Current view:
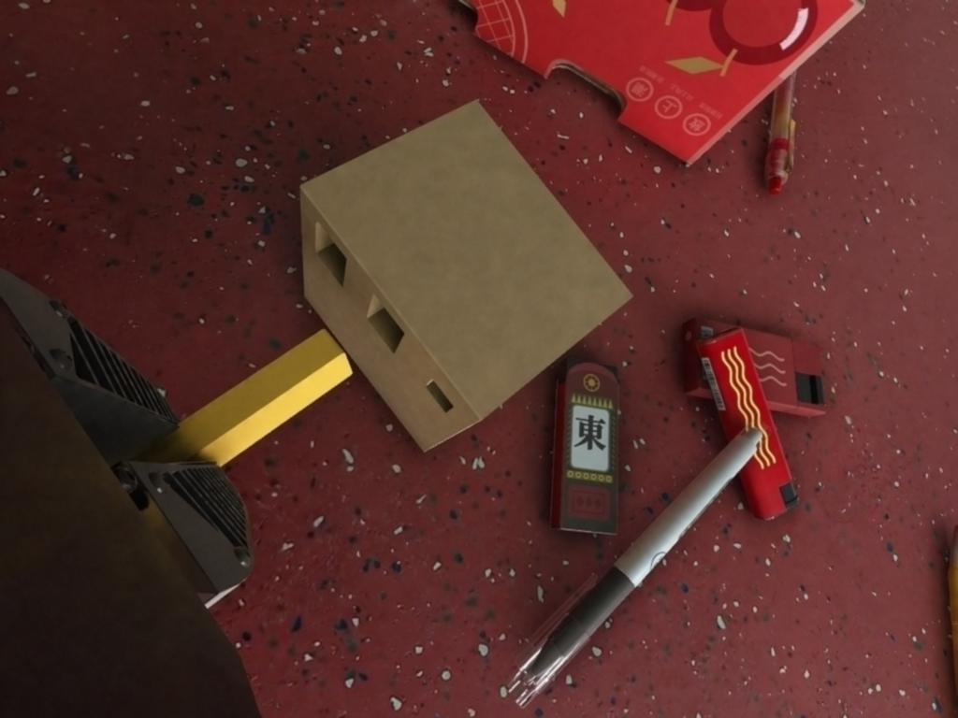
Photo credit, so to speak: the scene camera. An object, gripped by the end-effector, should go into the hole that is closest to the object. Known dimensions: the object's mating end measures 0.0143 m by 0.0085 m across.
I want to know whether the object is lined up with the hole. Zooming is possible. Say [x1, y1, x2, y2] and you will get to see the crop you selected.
[160, 180, 540, 560]
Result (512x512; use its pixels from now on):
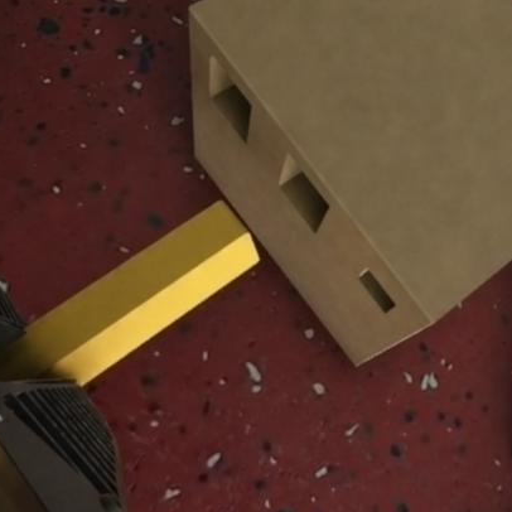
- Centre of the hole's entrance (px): (302, 195)
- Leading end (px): (241, 230)
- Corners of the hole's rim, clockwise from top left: (287, 151), (329, 206), (315, 234), (278, 185)
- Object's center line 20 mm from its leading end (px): (149, 293)
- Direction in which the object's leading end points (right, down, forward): [0.76, -0.58, 0.31]
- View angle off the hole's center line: 73 degrees
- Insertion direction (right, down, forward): [0.73, -0.55, 0.39]
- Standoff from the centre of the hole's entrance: 14 mm
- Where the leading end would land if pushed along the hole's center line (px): (302, 191)

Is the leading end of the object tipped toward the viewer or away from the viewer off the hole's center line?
Toward

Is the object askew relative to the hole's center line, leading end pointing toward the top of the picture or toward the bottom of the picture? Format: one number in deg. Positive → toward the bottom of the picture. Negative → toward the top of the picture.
-1

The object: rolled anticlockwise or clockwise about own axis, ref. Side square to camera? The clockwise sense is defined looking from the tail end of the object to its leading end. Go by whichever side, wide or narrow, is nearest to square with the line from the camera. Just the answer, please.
Anticlockwise

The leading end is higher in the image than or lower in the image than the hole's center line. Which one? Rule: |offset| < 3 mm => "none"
none

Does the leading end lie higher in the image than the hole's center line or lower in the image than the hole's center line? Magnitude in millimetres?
1 mm higher

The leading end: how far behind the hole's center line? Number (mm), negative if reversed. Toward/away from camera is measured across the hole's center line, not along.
-2

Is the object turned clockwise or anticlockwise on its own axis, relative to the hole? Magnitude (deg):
13 degrees anticlockwise

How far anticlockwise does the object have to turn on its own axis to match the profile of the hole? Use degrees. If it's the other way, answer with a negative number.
-13
